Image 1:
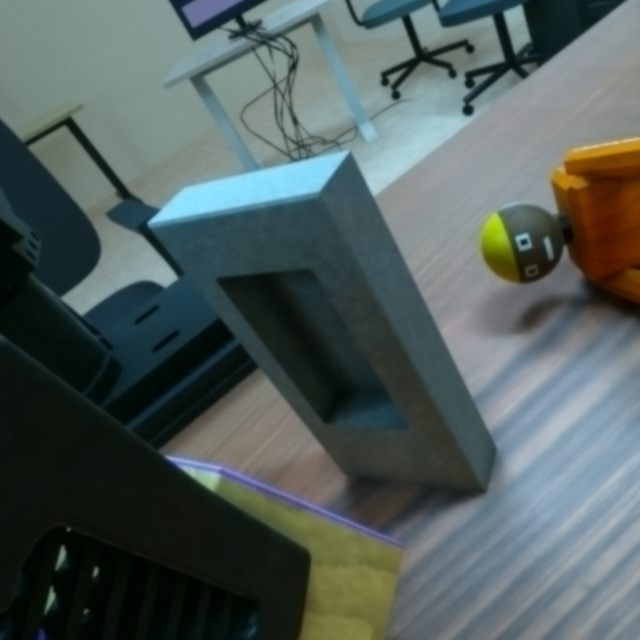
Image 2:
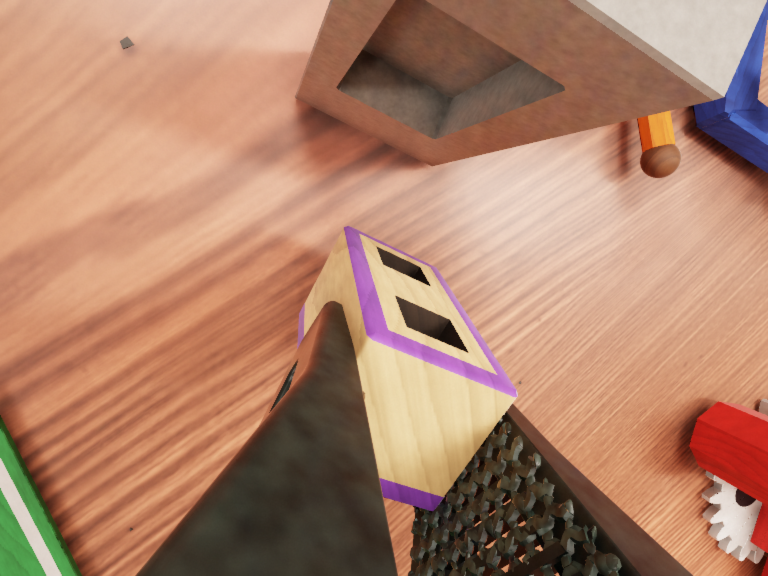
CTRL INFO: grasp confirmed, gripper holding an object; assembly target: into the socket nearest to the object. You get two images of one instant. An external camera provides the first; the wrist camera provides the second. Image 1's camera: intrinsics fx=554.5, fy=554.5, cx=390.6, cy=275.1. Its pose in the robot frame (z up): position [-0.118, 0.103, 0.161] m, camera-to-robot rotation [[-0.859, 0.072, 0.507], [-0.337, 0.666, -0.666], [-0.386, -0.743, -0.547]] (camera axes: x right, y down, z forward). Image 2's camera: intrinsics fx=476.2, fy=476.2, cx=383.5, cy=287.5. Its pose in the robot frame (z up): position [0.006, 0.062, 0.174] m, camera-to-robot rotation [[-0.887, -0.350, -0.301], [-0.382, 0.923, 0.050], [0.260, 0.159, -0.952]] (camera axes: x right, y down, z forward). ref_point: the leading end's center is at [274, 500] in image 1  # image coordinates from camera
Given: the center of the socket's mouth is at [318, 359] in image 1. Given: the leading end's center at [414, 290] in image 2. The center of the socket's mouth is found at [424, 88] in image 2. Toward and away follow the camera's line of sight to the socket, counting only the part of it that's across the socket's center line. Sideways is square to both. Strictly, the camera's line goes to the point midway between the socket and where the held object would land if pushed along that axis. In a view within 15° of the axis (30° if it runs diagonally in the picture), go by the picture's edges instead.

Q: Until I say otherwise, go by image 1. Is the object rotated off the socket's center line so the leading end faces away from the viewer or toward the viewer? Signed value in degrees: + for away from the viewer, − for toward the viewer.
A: -13

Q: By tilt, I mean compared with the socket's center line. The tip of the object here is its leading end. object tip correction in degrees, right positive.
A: 9

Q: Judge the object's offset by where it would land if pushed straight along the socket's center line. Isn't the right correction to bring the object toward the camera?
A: No

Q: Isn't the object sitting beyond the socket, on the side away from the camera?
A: No

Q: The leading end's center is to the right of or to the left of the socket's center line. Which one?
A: Right

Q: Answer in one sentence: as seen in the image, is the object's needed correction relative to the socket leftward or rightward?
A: Its needed correction is leftward.
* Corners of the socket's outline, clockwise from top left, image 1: [213, 278], [311, 268], [411, 430], [324, 423]
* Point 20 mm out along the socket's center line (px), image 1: [285, 418]
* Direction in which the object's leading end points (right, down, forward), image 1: [0.25, -0.85, 0.47]
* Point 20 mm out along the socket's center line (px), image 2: [390, 170]
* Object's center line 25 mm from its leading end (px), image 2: [365, 374]
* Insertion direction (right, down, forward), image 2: [0.38, -0.92, -0.05]
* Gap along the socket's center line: 43.4 mm
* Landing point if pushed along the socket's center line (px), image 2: [488, 113]
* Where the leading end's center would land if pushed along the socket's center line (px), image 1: [353, 345]

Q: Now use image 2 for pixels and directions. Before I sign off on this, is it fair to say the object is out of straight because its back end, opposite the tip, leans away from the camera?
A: Yes

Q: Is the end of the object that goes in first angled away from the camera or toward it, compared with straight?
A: toward
